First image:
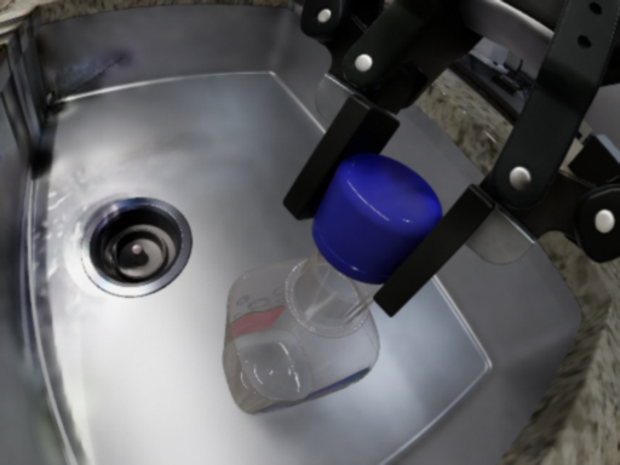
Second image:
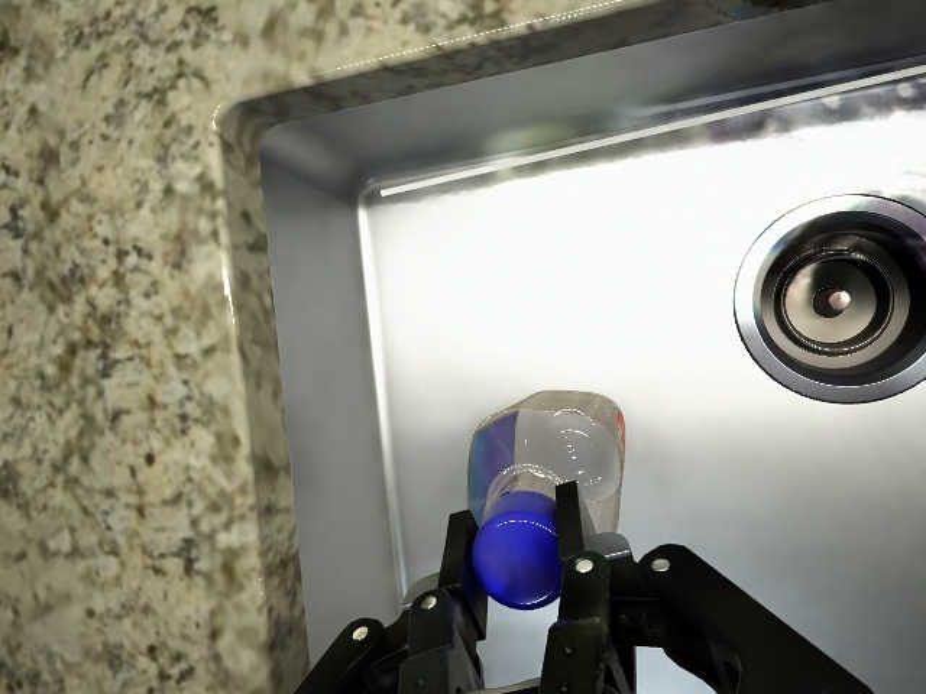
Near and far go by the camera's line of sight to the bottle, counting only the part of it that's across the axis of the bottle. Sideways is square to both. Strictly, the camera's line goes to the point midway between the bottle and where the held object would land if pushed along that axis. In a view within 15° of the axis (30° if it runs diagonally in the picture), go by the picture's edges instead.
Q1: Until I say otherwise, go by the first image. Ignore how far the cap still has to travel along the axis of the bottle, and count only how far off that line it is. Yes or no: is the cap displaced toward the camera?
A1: No
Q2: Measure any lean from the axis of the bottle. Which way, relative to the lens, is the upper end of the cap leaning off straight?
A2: Away from the lens
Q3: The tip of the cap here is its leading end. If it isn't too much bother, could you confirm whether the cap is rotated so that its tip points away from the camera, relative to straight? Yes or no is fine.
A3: No
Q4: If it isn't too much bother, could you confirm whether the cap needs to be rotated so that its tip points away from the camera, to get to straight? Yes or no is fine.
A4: Yes
